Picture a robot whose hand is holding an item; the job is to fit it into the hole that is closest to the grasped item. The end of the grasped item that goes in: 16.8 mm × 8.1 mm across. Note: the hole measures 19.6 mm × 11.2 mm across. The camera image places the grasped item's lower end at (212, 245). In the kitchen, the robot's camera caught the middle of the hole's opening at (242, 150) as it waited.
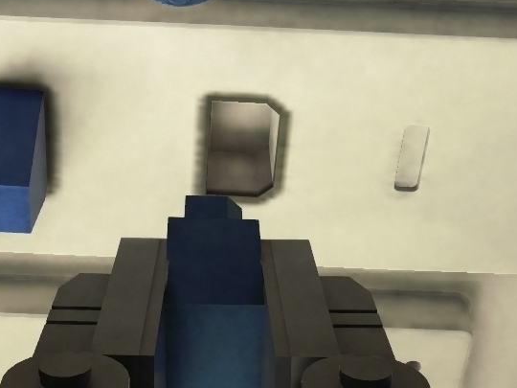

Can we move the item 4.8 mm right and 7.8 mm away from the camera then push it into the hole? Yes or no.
No. Swing the item's tail end 7 degrees away from the camera, pivoting on its leading end. Roll it 3 degrees clockwise, as seen from its tail end. Then make that move, and push it straight in.
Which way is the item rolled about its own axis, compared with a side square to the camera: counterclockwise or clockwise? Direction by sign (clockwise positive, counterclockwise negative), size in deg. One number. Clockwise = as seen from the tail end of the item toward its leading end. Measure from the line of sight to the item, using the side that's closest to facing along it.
1
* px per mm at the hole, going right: 6.0
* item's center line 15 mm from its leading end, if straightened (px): (213, 326)
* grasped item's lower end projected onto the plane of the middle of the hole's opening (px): (212, 113)
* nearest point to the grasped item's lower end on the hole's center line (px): (247, 284)
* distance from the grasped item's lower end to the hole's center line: 9.1 mm
